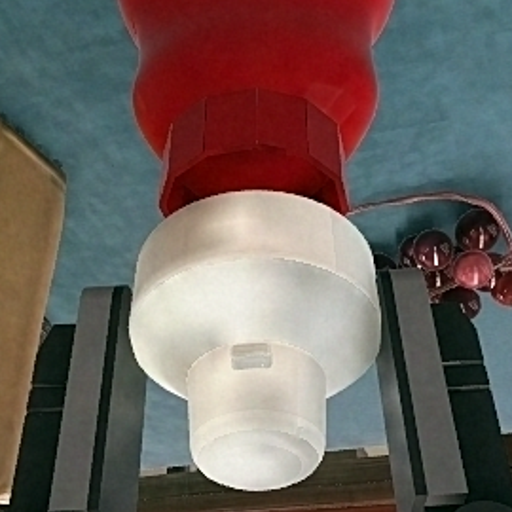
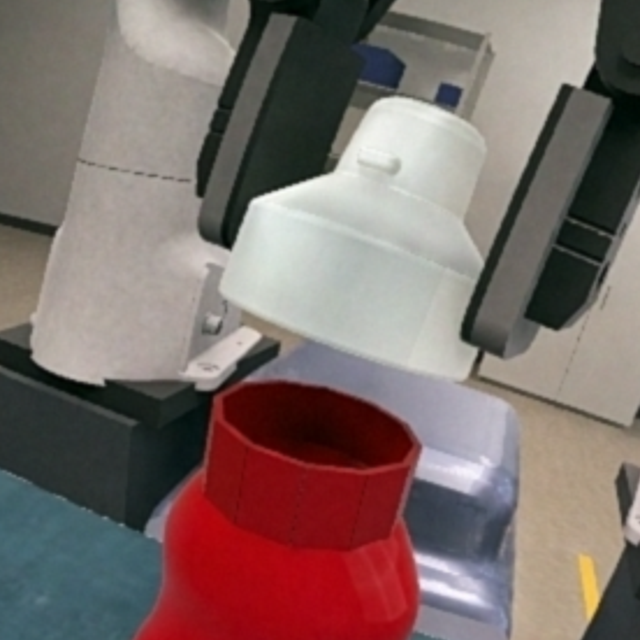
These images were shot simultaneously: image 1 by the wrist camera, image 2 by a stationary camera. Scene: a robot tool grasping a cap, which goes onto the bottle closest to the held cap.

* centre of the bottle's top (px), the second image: (318, 420)
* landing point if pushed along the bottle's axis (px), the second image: (320, 422)
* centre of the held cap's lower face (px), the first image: (255, 276)
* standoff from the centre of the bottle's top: 15.3 mm
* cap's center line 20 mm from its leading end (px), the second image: (391, 211)
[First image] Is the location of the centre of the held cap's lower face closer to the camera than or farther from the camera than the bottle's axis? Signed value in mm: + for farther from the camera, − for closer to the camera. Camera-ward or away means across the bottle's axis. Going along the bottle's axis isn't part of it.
0.0
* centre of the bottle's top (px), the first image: (253, 207)
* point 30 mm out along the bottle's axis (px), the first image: (252, 351)
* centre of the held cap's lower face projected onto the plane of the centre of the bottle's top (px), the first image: (255, 207)
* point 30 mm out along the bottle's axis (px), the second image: (367, 240)
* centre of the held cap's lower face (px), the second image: (343, 332)
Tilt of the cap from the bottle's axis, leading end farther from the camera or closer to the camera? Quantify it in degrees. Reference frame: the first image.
9.4° farther
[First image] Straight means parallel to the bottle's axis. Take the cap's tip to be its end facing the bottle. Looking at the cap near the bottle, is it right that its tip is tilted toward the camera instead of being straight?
No
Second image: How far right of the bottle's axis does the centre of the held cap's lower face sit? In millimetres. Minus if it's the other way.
0.3
